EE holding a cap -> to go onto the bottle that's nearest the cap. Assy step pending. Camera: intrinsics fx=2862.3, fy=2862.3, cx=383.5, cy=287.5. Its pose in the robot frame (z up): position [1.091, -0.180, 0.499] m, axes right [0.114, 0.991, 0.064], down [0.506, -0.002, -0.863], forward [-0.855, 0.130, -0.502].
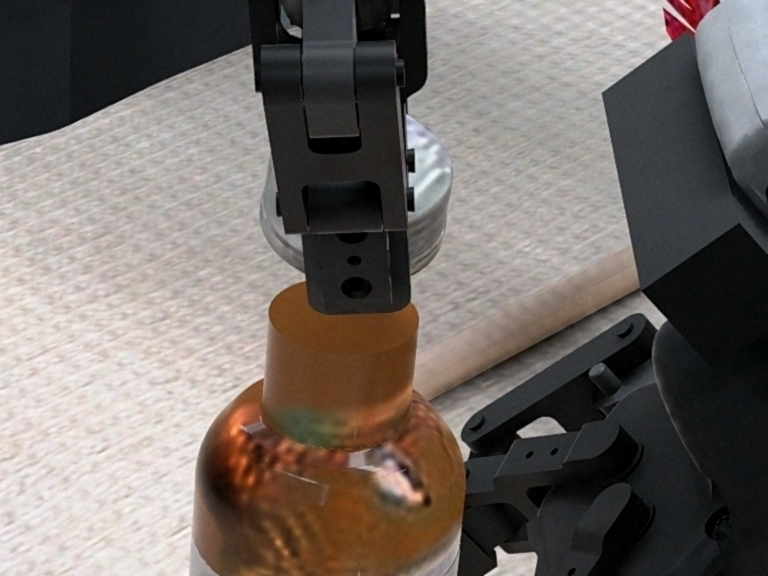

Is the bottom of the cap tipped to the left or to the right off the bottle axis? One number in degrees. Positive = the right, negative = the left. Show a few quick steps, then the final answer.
Bottom at (351, 222)
10 mm back along its center line: (357, 188)
If it were straight, that would be at (354, 181)
The difference has a component of 3.0 px to the right
At about 4.61 px/mm, that's 3.0 / 4.61 = 0.7 mm
Its top leans asin(0.7 / 10) = 4° that way, so its bottom points to the left
=> -4
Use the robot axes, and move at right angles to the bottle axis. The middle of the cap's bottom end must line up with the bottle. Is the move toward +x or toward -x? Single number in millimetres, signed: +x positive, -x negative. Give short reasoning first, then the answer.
Move to the right ≈ -0.4 mm, along [0.14, 0.99, 0.00]
Move away from the viewer ≈ 4.0 mm, along [-0.99, 0.14, 0.00]
x: -0.4 × 0.14 + 4.0 × -0.99 = -4.0 mm
=> -4.0
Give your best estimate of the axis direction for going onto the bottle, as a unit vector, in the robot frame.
[0.00, 0.00, -1.00]
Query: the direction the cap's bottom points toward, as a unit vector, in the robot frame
[-0.25, -0.03, -0.97]
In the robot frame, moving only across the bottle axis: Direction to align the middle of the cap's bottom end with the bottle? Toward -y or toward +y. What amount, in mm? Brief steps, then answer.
Move to the right ≈ -0.4 mm, along [0.14, 0.99, 0.00]
Move away from the viewer ≈ 4.0 mm, along [-0.99, 0.14, 0.00]
y: -0.4 × 0.99 + 4.0 × 0.14 = 0.2 mm
=> +y, 0.2 mm
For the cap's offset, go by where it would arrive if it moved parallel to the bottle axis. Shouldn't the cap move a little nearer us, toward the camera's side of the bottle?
No
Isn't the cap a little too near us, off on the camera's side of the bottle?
Yes
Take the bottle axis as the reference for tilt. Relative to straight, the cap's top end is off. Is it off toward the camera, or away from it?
toward
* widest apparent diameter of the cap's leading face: 186 px
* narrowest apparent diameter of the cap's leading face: 127 px
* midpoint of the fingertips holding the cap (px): (359, 208)
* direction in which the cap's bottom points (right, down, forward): [-0.12, 0.71, 0.70]
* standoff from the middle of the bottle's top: 26.1 mm
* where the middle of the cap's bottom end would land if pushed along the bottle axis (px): (345, 324)
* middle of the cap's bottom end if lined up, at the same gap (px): (350, 213)
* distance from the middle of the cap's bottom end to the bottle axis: 4.1 mm
